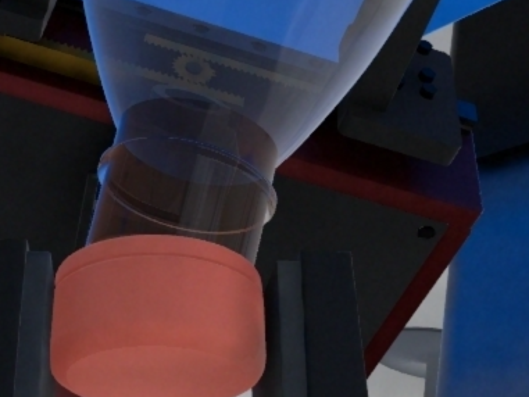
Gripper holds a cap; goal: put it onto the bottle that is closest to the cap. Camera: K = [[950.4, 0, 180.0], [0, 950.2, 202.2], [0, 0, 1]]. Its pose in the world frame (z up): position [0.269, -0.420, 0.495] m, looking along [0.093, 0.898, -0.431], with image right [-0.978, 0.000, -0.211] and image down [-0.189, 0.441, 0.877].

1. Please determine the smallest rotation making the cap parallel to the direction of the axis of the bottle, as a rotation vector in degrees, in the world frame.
[-5, 12, 0]
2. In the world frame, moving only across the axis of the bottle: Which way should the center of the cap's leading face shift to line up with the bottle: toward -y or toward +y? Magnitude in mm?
4.8 mm +y
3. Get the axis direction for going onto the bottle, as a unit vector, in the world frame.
[0.00, 0.00, -1.00]
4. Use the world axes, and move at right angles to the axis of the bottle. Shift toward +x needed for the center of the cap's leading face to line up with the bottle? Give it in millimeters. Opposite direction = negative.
-0.3
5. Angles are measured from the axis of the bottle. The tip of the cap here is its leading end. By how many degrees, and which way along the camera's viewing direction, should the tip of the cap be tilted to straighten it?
6° toward the camera
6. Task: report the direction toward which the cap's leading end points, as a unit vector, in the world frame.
[0.20, 0.08, -0.98]
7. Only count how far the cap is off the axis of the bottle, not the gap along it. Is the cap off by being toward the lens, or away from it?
Toward the lens, 4.7 mm.
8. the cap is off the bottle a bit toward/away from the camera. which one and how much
toward, 4.7 mm
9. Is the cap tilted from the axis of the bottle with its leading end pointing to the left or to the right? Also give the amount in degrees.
11° left
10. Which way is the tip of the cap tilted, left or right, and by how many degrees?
Left, 11 degrees
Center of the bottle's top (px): (166, 269)
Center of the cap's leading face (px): (158, 281)
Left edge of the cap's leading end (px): (55, 274)
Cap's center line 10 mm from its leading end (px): (157, 346)
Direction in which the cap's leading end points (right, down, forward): [0.01, -0.86, 0.51]
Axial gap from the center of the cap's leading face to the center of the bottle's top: 3.8 mm
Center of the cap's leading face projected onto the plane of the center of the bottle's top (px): (164, 257)
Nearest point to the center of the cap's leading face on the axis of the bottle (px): (161, 293)
